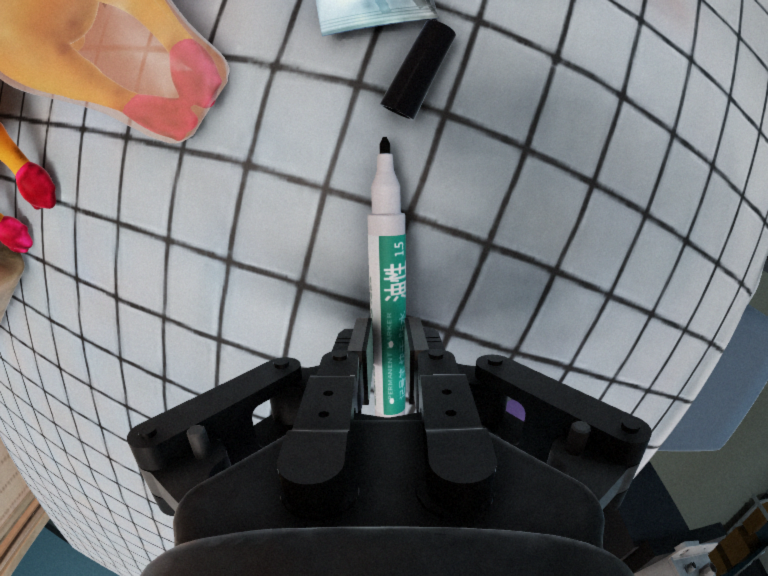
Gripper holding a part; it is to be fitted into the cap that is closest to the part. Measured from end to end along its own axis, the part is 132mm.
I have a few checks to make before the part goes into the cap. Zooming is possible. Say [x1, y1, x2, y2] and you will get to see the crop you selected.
[320, 50, 470, 200]
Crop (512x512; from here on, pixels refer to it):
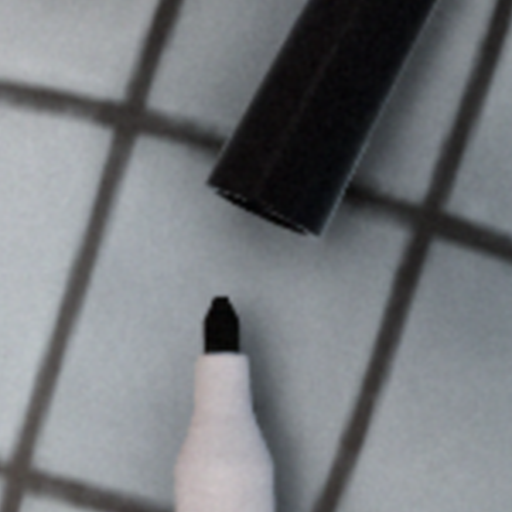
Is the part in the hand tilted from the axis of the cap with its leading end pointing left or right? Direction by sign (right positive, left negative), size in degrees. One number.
-27
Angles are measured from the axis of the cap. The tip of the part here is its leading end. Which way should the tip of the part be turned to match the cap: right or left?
Right
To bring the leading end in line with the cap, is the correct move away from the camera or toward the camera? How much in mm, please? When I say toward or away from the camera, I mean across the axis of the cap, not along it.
Can't tell exactly from this view: somewhere between 6.0 mm toward and 14.0 mm away. I'd look again from closer, or from another side.
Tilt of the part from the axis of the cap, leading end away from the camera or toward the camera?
away
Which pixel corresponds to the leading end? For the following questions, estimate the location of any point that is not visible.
[220, 296]
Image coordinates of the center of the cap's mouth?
[261, 212]
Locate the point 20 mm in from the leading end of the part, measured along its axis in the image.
[224, 463]
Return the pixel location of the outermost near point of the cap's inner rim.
[263, 208]
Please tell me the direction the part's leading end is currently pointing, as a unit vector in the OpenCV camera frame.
[-0.02, -0.96, -0.27]
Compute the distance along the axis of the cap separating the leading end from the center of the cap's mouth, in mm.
11.2 mm
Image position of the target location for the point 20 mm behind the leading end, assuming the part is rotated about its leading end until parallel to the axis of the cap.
[147, 446]
